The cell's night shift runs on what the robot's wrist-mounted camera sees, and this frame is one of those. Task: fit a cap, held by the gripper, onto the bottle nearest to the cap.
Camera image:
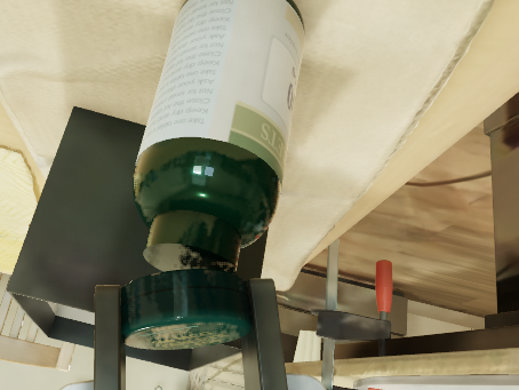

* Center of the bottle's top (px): (188, 264)
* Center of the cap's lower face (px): (181, 291)
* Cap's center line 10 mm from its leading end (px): (184, 323)
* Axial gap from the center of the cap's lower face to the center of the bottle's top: 11 mm
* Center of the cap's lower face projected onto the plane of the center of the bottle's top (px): (189, 259)
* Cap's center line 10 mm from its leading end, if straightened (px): (175, 323)
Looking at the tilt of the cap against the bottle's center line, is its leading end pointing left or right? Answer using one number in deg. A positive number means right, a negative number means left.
-17
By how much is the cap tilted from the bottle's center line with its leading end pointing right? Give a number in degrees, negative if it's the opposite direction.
-17
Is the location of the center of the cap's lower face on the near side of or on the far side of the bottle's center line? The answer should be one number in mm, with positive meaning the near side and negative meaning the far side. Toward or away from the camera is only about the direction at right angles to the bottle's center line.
4
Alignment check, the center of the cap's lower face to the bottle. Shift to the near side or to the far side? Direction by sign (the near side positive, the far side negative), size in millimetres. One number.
-4
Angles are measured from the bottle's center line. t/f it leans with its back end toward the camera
true
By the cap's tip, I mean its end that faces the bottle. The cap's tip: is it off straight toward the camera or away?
Away, by 2°.
